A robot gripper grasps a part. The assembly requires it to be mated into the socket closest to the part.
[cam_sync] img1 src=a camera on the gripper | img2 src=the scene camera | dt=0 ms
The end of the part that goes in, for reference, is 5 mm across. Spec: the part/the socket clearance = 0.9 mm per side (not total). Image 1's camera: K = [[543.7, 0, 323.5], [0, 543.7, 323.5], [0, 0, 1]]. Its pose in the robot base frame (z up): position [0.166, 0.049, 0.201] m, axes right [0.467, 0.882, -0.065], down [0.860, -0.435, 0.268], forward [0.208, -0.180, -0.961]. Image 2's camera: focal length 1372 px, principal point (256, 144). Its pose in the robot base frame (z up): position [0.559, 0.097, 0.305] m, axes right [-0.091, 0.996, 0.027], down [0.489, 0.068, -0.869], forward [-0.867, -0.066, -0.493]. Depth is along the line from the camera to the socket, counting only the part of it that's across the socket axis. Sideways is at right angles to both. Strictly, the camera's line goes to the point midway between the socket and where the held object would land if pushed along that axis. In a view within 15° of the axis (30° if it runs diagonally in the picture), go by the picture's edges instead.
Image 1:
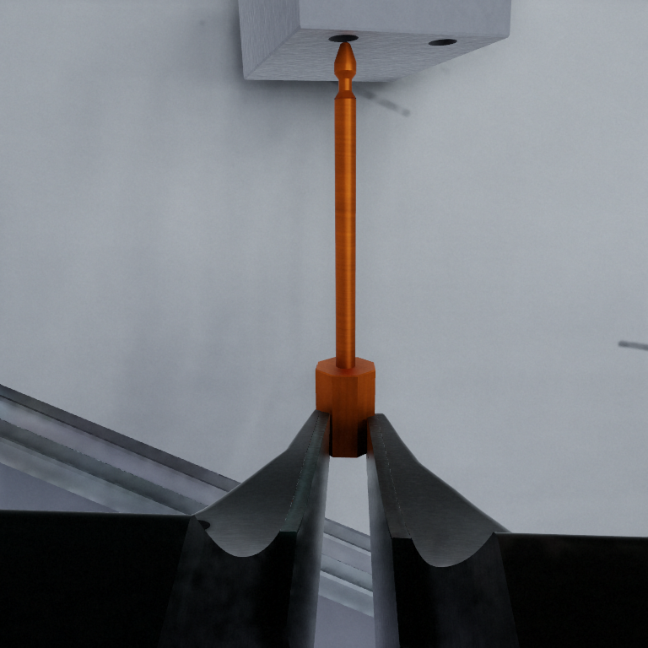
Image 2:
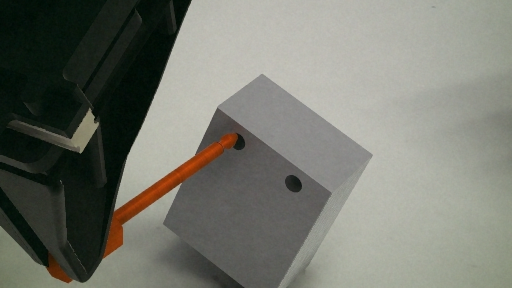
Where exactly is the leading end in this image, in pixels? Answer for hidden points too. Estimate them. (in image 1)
(345, 42)
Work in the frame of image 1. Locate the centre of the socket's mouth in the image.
(343, 38)
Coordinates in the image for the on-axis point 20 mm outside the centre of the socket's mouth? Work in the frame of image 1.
(345, 132)
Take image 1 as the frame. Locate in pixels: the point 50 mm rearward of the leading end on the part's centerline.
(345, 268)
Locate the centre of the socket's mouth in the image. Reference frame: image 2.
(236, 141)
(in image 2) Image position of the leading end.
(235, 135)
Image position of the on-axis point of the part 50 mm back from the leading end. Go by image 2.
(151, 194)
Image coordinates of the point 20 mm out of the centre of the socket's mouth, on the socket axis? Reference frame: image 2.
(206, 165)
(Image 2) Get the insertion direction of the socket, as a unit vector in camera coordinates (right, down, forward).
[0.51, -0.41, 0.75]
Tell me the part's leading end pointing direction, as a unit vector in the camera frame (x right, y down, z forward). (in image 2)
[0.53, -0.39, 0.75]
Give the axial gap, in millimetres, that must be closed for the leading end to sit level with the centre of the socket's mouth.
1.6 mm
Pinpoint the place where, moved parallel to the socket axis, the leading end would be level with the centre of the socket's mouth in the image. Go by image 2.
(238, 134)
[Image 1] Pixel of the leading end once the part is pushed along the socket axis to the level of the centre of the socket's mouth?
(345, 35)
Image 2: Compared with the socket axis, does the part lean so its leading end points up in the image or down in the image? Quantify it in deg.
Down, 2°
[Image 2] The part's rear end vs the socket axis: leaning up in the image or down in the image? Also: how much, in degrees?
Up, 2°
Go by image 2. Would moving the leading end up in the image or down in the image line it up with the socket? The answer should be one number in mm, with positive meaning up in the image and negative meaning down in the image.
-1.8
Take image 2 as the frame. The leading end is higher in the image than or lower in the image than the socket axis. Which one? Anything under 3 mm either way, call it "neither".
neither
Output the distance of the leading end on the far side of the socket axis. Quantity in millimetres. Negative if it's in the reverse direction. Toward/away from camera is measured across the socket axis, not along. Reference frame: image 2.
-2.6
